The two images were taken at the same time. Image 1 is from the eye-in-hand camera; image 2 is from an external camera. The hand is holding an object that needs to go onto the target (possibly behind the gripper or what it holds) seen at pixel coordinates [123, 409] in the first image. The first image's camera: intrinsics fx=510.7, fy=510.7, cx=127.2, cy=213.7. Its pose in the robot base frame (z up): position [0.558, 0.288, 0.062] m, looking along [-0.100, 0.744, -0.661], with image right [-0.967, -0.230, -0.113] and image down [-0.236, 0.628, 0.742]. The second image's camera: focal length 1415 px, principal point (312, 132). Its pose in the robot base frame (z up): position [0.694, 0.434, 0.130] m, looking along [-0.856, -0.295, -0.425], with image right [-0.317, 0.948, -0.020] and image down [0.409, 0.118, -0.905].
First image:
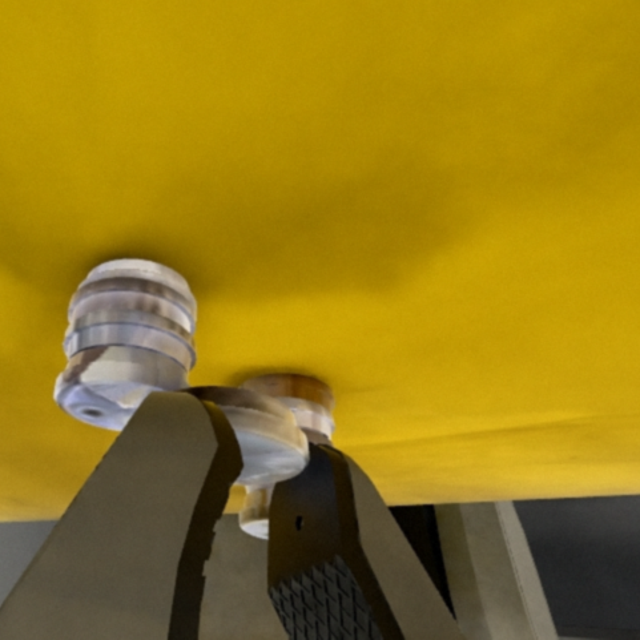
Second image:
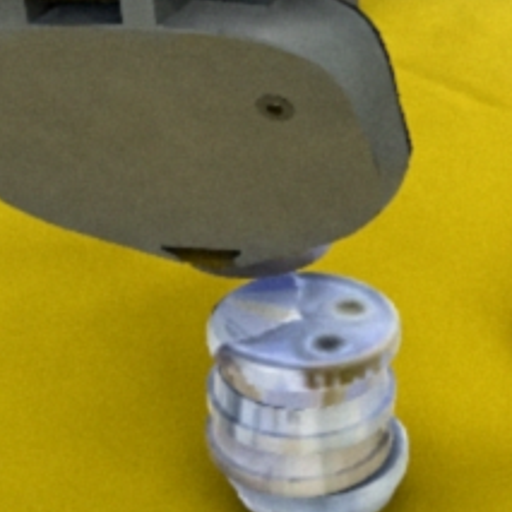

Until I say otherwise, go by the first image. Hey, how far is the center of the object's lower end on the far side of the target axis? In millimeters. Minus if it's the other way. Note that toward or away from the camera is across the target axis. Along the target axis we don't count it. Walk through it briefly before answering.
The first image: leading end at (221, 417), target at (123, 409)
The second image: leading end at (255, 237), target at (303, 317)
Let g be the gap along the axis, d the offset away from the first image's camera, and s the offset to the right in the first image
s ≈ 16.9 mm
In the first image it looks -0.8 mm out along the axis: 0.94 g + 0.35 d - 0.03 s = -0.8
In the second image it looks -6.6 mm across the axis (right is positive): 1.0 d + 0.07 s = -6.6
Solving: g = 2.6 mm, d = -7.8 mm
Answer: -7.8
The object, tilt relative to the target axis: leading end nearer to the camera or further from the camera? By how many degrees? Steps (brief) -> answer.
If it were straight, the object would be seen about 69° from end-on
It's seen about 68° from end-on
Its back end leans 69 - 68 = 1° nearer to the camera, so its leading end points further from the camera
Answer: further, 1°
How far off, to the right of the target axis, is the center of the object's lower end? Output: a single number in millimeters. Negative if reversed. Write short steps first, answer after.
Leading end at (221, 417), target at (123, 409)
Gap along the axis ≈ 2.7 mm
Pushed straight on, it lands at (221, 401)
Its miss has a component of 97.6 px to the right
Scale that way ≈ 5.77 px/mm
Offset = 97.6 / 5.77 = 16.9 mm
Answer: 16.9
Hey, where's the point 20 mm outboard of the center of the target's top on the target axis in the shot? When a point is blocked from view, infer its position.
(107, 536)
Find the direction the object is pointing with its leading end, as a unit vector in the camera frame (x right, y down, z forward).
[0.12, -0.72, 0.68]
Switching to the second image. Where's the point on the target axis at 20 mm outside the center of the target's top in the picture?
(300, 184)
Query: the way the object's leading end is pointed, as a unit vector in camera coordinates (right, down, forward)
[0.04, 0.90, 0.43]
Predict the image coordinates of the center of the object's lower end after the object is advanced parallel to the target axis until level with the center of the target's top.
(256, 253)
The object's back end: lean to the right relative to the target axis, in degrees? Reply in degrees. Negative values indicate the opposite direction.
-1
